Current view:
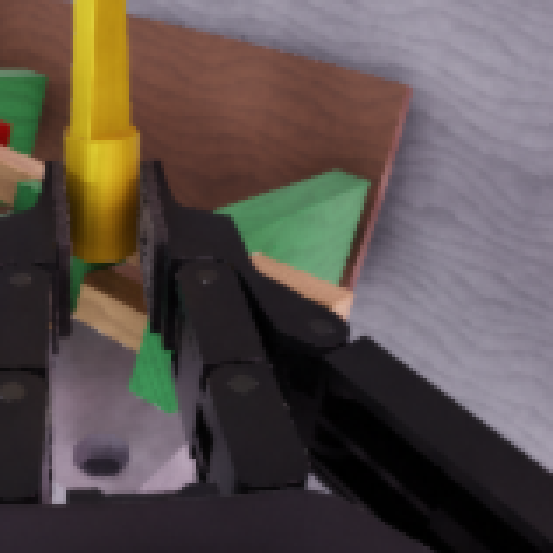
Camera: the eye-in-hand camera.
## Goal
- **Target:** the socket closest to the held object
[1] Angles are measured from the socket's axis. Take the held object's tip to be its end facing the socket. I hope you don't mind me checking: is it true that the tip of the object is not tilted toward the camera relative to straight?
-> No

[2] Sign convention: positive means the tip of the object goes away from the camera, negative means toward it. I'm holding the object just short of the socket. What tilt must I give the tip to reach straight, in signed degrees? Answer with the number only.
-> 11

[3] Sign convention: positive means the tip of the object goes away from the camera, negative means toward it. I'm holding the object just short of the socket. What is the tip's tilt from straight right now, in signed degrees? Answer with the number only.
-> -11

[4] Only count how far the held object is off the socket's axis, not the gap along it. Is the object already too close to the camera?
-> Yes
